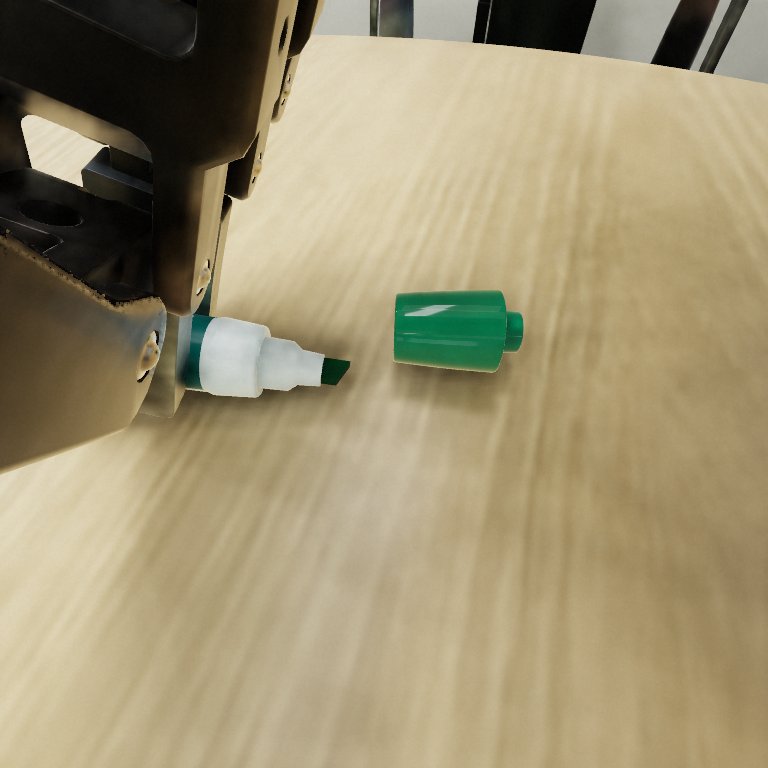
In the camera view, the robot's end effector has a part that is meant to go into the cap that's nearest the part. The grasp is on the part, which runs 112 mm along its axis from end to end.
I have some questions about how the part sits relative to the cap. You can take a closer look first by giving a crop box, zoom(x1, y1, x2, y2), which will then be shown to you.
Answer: zoom(210, 230, 480, 500)
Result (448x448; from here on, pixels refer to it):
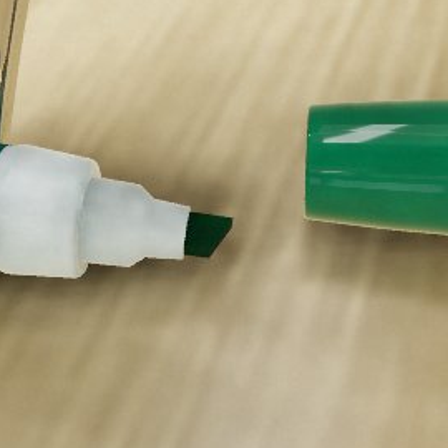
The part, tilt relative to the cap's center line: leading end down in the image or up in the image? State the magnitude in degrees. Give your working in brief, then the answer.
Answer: Leading end at (231, 232)
20 mm back along its center line: (83, 211)
If it were straight, that would be at (86, 227)
The difference has a component of 16.0 px up in the image
At about 7.35 px/mm, that's 16.0 / 7.35 = 2.2 mm
Its rear end leans asin(2.2 / 20) = 6° that way, so its leading end points down in the image
So: down, 6°
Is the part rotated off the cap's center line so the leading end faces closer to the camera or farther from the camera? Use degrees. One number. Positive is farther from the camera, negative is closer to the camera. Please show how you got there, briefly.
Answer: Leading end at (231, 232)
20 mm back along its center line: (83, 211)
If it were straight, that would be at (86, 227)
The difference has a component of 4.4 px closer to the camera
At about 2.24 px/mm, that's 4.4 / 2.24 = 2.0 mm
Its rear end leans asin(2.0 / 20) = 6° that way, so its leading end points farther from the camera
So: 6
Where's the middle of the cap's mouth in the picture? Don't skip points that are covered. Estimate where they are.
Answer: (306, 162)
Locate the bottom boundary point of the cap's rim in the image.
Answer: (304, 211)
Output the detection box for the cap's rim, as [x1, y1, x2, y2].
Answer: [304, 112, 308, 211]
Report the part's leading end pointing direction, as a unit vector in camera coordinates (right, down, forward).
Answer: [0.99, 0.14, 0.09]
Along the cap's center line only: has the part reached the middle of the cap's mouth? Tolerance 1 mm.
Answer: no
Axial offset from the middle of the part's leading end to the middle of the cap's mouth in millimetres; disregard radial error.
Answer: 9.9 mm
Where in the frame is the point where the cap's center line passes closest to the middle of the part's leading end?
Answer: (234, 159)
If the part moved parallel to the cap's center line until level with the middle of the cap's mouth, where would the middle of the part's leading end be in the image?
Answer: (303, 235)
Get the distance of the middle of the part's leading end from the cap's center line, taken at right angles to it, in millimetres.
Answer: 10.1 mm
